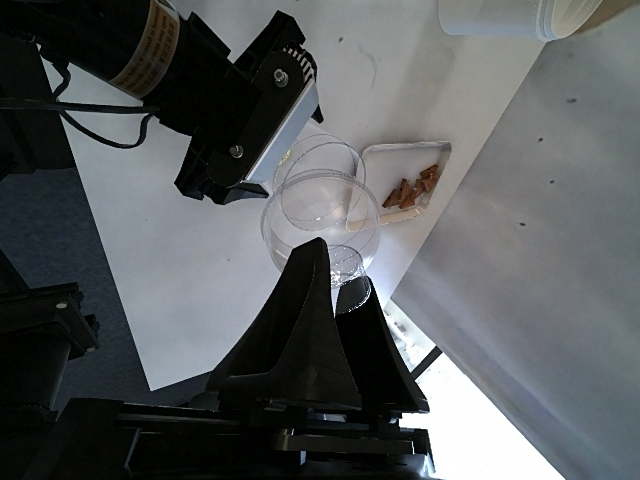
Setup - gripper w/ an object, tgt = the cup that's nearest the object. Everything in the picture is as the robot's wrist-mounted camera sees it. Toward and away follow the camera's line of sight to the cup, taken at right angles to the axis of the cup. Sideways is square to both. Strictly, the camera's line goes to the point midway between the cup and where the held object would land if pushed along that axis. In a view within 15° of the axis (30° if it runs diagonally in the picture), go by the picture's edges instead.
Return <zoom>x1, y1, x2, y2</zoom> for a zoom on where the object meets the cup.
<zoom>170, 40, 480, 350</zoom>
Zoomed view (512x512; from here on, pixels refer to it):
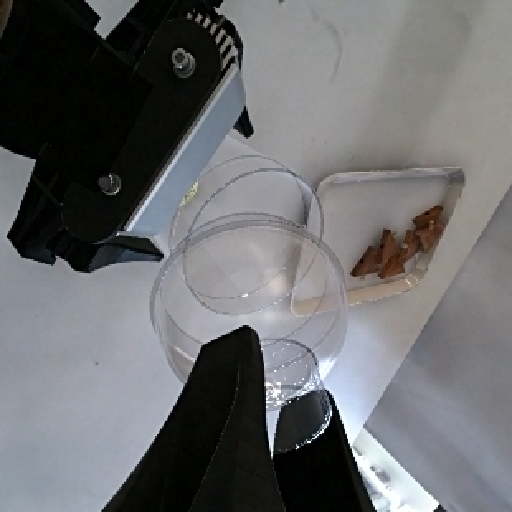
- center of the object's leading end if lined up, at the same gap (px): (285, 275)
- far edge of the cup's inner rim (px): (292, 288)
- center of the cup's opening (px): (258, 250)
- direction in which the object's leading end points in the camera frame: [-0.13, -0.67, 0.73]
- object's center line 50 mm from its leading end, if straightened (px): (305, 358)

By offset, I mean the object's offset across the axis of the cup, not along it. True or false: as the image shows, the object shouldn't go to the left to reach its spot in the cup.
True

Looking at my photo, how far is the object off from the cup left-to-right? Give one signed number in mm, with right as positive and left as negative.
-18.5 mm

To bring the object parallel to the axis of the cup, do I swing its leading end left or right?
left

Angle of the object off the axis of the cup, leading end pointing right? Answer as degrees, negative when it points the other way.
17
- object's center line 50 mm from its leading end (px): (262, 369)
